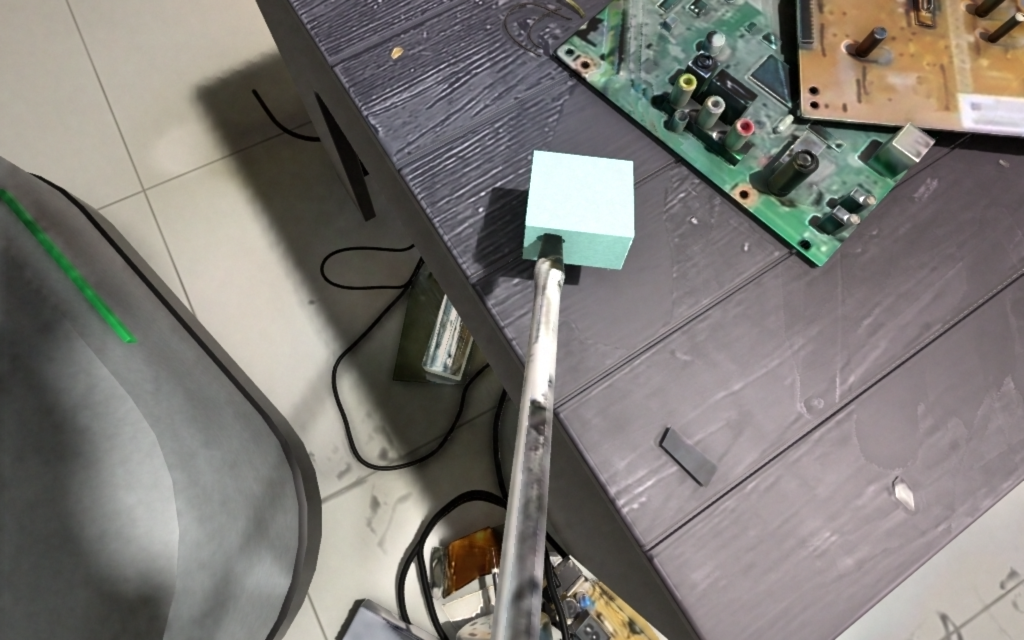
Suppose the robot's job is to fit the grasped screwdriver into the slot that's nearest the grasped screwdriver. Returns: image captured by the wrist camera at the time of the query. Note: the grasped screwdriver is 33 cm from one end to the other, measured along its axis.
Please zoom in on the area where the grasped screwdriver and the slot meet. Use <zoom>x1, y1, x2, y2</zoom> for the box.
<zoom>510, 200, 610, 300</zoom>
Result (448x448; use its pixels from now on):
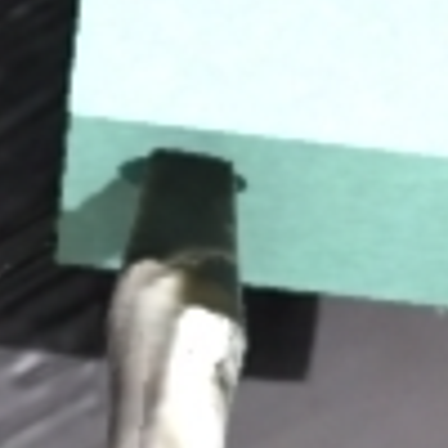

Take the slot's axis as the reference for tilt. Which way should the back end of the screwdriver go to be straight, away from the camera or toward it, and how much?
Away from the camera, 22 degrees.

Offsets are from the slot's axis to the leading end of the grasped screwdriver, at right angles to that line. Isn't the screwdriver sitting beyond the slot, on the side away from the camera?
No
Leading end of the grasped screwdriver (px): (192, 156)
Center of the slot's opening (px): (182, 177)
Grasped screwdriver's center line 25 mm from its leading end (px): (175, 339)
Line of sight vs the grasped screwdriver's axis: 28°
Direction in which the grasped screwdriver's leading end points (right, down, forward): [0.11, -0.61, 0.79]
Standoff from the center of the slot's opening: 0.9 mm
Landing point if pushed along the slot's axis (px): (193, 146)
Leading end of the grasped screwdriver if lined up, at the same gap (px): (181, 187)
